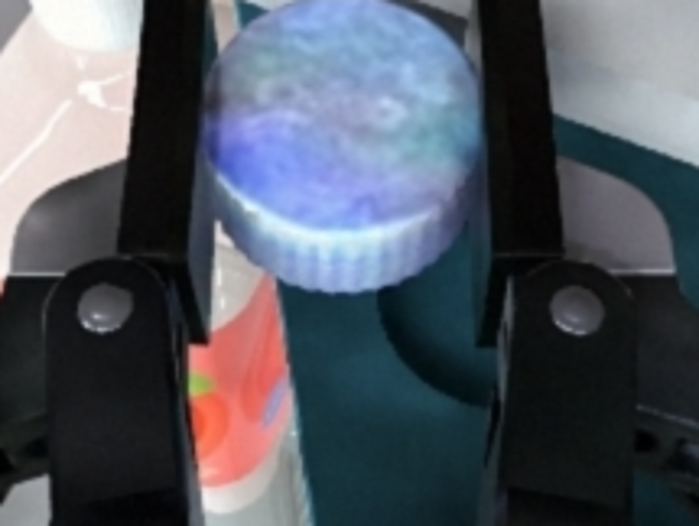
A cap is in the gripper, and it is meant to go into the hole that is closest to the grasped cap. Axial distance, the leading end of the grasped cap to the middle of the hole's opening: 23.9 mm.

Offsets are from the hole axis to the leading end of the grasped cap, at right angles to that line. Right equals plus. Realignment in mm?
21 mm
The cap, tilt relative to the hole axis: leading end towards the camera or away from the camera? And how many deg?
away, 7°
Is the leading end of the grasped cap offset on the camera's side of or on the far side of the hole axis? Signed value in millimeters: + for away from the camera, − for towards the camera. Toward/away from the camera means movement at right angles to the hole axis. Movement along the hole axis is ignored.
2
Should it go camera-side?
Yes.
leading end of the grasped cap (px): x=342, y=169
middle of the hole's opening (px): x=504, y=292
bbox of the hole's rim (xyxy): [377, 187, 632, 410]
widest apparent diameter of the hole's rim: 257 px
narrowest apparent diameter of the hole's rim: 220 px
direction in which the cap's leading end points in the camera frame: [-0.01, 0.50, 0.87]
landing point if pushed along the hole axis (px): x=347, y=272
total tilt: 7°
